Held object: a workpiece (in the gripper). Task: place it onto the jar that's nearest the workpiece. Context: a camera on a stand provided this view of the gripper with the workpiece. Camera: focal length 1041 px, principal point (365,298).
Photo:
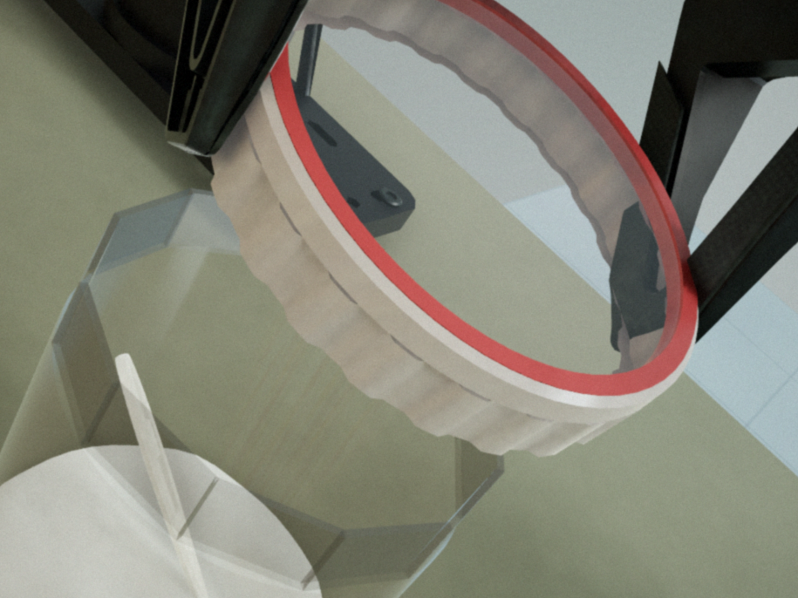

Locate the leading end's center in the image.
(439,214)

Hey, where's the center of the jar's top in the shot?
(309,342)

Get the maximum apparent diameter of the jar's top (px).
466 px

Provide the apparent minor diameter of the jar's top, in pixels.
280 px

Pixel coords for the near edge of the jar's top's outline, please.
(212,481)

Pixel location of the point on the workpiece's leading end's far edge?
(512,110)

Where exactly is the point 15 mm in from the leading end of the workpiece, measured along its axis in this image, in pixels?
(498,158)

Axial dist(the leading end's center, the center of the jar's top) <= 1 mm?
No

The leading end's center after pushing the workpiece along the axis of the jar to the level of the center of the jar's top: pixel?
(357,334)

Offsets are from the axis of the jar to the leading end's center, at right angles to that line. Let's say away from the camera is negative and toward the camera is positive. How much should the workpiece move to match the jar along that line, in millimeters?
+10.2 mm

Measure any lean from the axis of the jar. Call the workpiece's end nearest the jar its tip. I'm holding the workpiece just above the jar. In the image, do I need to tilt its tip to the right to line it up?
Yes

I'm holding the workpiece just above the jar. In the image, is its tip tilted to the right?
No

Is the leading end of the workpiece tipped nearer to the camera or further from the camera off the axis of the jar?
Further

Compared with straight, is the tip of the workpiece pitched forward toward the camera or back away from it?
The tip is pitched back away from the camera.
